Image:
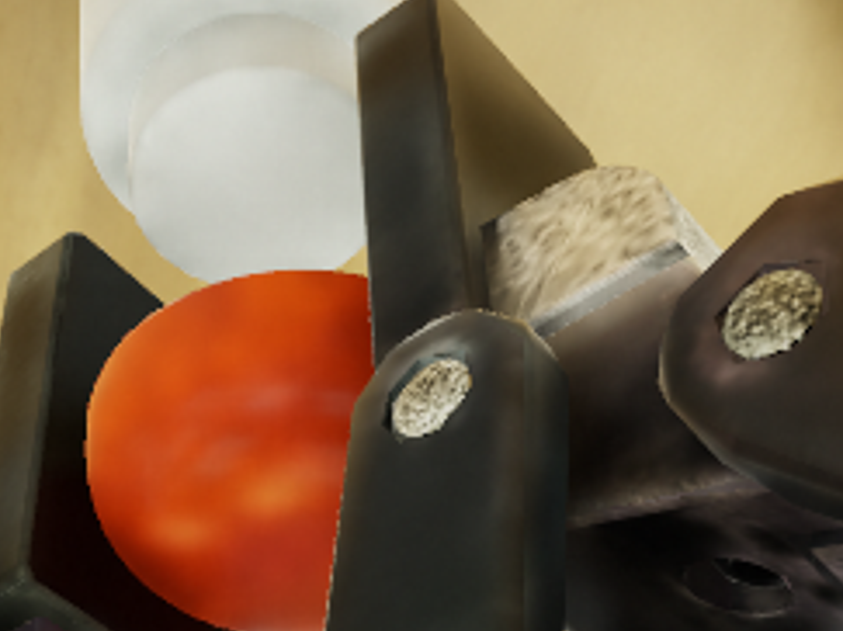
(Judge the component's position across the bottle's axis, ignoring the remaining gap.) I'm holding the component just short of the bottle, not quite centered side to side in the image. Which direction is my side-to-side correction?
Leftward.

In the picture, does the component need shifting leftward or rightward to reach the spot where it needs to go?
It needs shifting leftward.

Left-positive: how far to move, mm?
1.8 mm

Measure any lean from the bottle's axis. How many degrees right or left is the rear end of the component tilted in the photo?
2° left.

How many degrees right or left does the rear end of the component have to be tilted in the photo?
2° right.

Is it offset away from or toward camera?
Away

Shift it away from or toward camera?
Toward

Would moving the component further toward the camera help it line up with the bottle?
Yes

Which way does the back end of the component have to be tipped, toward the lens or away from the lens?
Toward the lens
